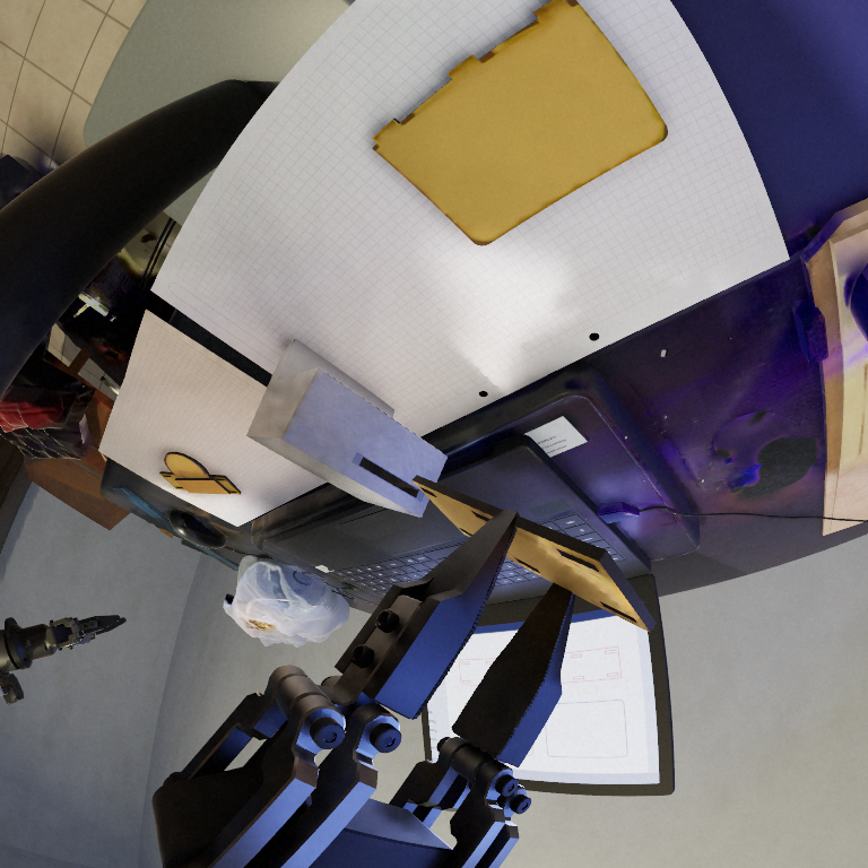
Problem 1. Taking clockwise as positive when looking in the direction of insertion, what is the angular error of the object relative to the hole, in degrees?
16°

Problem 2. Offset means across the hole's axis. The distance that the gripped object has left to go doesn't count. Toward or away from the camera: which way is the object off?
Away from the camera

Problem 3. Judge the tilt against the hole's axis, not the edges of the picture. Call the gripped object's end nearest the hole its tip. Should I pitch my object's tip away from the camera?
No.

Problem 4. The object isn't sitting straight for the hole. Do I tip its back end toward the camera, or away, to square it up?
Away

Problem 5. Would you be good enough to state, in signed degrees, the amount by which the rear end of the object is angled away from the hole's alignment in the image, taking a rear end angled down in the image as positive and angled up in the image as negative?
+6°

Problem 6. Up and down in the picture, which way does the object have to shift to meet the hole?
Up

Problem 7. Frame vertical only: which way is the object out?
Toward the bottom

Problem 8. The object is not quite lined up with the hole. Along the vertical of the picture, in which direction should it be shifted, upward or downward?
Upward
